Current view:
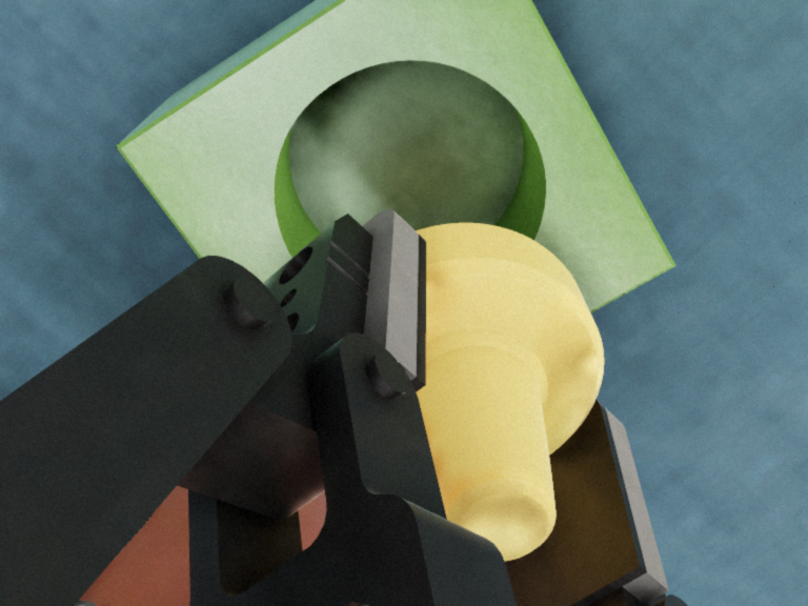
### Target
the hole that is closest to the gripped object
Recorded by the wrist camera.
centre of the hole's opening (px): (410, 198)
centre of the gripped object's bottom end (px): (457, 335)
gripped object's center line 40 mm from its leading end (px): (485, 506)
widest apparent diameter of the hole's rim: 272 px
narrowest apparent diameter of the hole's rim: 259 px
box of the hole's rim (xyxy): [274, 60, 545, 322]
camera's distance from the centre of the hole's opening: 15.8 cm
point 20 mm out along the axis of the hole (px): (414, 237)
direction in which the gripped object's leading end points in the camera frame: [-0.04, -0.52, 0.85]
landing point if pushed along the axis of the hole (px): (454, 318)
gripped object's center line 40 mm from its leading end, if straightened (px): (481, 467)
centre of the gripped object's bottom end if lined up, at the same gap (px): (411, 211)
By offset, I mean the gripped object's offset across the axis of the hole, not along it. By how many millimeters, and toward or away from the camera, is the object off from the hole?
22.0 mm away from the camera.
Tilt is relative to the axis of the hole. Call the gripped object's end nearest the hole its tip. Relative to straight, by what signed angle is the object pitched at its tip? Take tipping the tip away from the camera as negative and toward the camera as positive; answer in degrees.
+9°
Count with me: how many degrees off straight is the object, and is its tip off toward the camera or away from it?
9 degrees, toward the camera.
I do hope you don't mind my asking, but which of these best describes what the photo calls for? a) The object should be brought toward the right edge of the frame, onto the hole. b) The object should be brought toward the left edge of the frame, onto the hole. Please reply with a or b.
b
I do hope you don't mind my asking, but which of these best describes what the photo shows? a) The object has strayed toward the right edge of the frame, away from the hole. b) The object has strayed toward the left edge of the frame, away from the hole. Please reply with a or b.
a
